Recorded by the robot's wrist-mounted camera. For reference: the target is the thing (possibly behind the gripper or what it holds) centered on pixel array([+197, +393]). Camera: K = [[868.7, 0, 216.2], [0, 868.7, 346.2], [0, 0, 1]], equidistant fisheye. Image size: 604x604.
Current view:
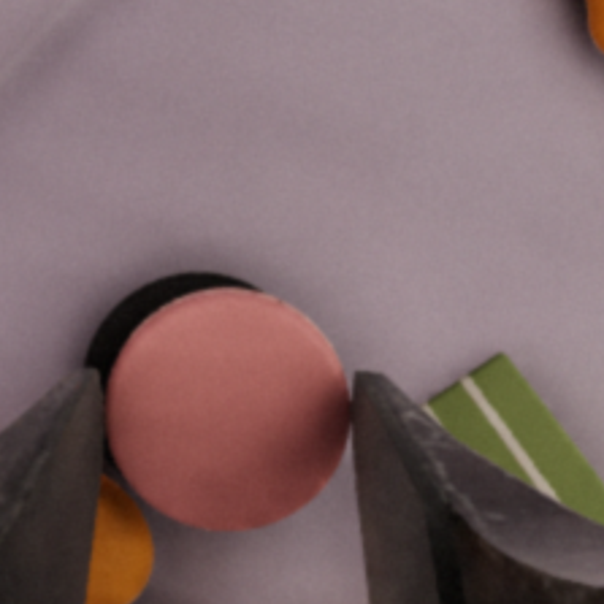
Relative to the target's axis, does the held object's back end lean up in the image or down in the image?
down
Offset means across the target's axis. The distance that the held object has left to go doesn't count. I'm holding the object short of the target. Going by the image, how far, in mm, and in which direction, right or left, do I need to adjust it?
6.2 mm, left
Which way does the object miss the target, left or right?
right
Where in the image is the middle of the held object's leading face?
[228, 403]
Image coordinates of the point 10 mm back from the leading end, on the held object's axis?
[227, 418]
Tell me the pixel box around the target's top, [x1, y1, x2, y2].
[81, 273, 315, 507]
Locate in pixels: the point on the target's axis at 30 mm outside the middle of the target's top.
[185, 419]
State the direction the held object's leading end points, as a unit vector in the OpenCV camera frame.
[0.03, -0.20, 0.98]
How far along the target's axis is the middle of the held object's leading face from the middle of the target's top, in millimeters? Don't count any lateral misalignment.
Unclear from nearly end-on: roughly 0 to 14 mm. A look from the side would settle it.
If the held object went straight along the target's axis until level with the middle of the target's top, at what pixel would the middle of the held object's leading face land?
[229, 399]
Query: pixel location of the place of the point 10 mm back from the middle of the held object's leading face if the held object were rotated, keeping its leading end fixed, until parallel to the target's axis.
[226, 411]
